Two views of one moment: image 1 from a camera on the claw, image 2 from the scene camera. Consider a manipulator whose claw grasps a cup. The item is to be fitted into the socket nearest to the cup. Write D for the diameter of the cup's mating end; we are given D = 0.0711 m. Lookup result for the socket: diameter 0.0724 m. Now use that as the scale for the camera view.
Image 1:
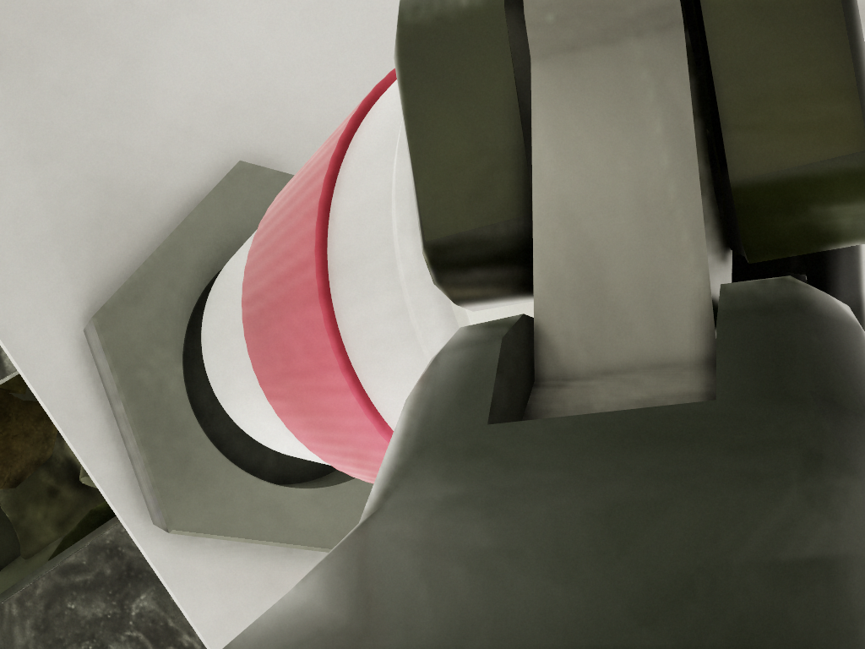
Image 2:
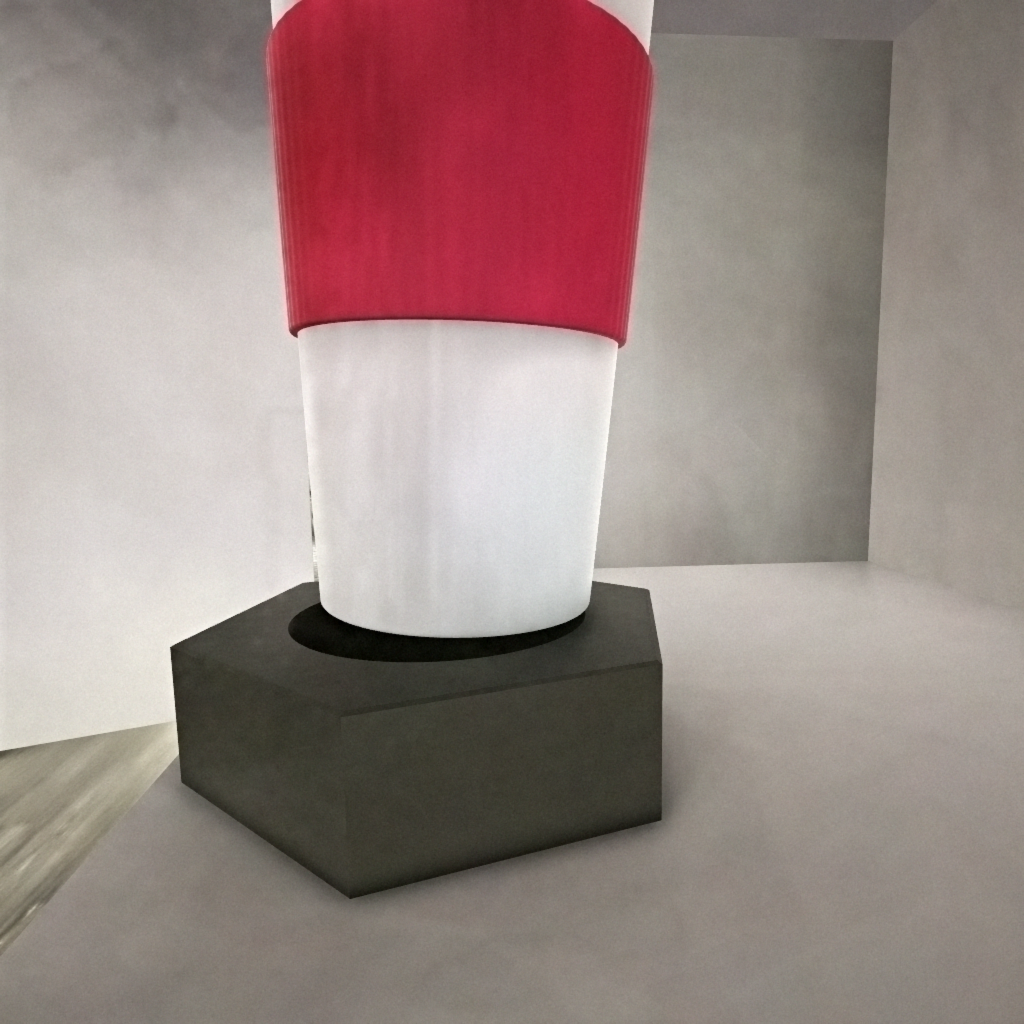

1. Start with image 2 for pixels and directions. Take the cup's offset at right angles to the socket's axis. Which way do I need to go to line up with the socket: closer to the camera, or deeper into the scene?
Closer to the camera.
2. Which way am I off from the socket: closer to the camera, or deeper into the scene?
Deeper into the scene.
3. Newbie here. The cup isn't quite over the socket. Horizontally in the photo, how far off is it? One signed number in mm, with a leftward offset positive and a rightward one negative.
-4.5 mm
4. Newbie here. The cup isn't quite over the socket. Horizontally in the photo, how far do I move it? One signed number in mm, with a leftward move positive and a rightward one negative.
+4.5 mm
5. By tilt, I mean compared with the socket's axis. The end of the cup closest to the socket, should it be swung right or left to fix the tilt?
It should be swung right.
